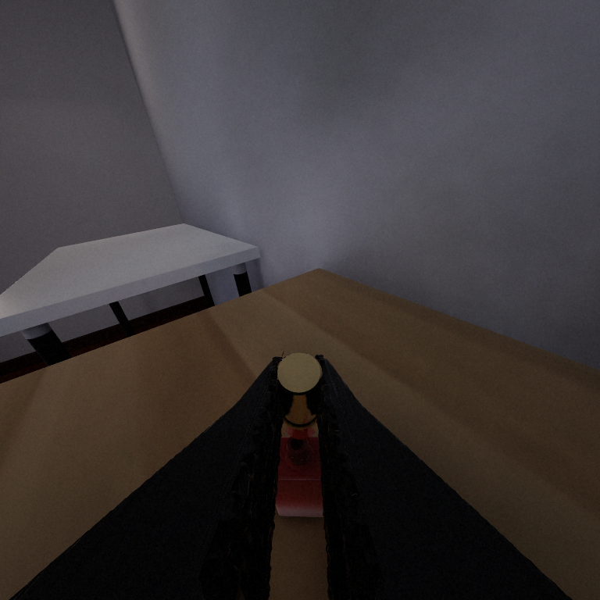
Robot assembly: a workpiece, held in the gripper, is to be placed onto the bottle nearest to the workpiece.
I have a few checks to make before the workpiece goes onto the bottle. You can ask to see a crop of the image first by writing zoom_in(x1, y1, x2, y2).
zoom_in(230, 330, 400, 500)
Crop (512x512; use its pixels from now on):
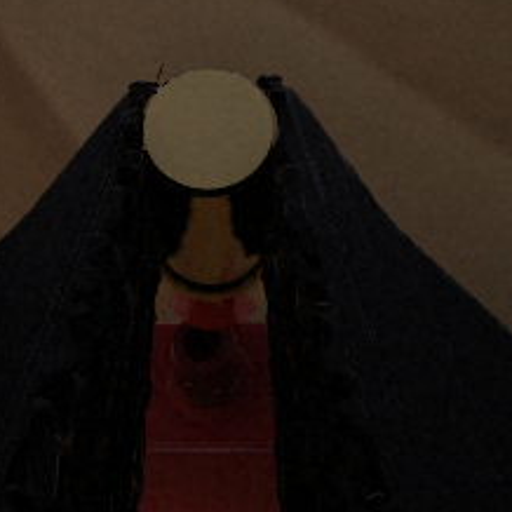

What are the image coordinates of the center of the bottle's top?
(202,341)

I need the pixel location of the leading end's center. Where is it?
(214,266)

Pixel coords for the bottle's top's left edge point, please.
(171,349)

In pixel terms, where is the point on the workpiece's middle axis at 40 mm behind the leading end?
(208,141)

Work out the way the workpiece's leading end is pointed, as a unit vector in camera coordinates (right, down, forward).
[0.02, 0.70, 0.71]

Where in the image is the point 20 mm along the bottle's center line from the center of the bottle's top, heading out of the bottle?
(186,261)

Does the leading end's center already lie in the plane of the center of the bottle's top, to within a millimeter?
no

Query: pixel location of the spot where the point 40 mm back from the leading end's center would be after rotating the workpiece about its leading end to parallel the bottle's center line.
(177,58)

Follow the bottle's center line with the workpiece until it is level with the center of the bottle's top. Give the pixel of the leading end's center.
(227,340)

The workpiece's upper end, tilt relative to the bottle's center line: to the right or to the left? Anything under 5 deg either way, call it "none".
none

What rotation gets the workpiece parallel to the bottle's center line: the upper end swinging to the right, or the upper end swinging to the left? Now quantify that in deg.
left, 2 deg

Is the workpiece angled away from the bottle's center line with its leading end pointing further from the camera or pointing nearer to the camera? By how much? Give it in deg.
further, 19 deg

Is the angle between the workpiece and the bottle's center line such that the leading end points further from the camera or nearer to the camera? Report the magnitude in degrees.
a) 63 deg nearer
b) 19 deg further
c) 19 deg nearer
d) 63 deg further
b

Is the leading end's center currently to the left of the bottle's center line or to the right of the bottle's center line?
right

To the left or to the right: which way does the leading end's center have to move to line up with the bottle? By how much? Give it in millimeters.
left, 4 mm

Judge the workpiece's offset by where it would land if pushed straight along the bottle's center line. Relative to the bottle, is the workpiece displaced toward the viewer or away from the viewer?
Toward the viewer

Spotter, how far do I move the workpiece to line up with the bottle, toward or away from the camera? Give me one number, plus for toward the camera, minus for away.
-1 mm
